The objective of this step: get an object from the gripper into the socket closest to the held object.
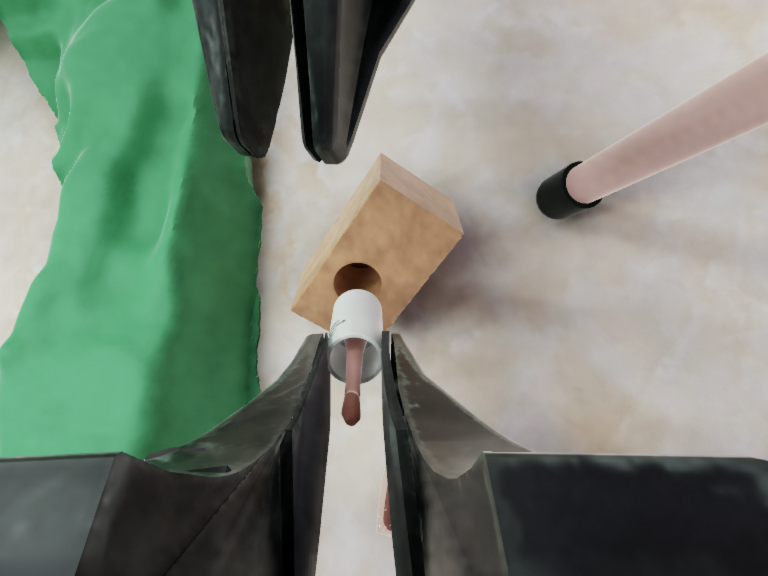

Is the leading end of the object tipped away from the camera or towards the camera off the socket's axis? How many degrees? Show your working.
If it were straight, the object would be seen about 32° from end-on
It's seen about 25° from end-on
Its rear end leans 32 - 25 = 7° towards the camera, so its leading end points away from the camera
Final answer: 7° away
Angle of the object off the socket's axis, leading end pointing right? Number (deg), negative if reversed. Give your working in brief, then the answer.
Leading end at [357, 310]
50 mm back along its center line: [351, 400]
If it were straight, that would be at [348, 420]
The difference has a component of 1.7 px right
At about 4.26 px/mm, that's 1.7 / 4.26 = 0.4 mm
Its rear end leans asin(0.4 / 50) = 0° that way
Final answer: 0
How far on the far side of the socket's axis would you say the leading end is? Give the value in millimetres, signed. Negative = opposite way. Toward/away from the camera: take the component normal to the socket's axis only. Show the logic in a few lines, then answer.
Leading end at [357, 310], socket at [357, 284]
Gap along the axis ≈ 23.8 mm
Pushed straight in, it lands at [360, 275]
Its miss has a component of 8.8 px towards the camera
Scale that way ≈ 2.45 px/mm
Offset = 8.8 / 2.45 = 3.6 mm
Final answer: -3.6
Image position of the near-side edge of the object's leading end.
[359, 288]
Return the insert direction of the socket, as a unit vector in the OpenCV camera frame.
[0.00, -0.49, 0.87]
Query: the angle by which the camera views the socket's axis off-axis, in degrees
29
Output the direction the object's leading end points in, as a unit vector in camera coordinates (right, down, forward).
[-0.02, -0.38, 0.92]
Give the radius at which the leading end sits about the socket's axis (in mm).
3.7
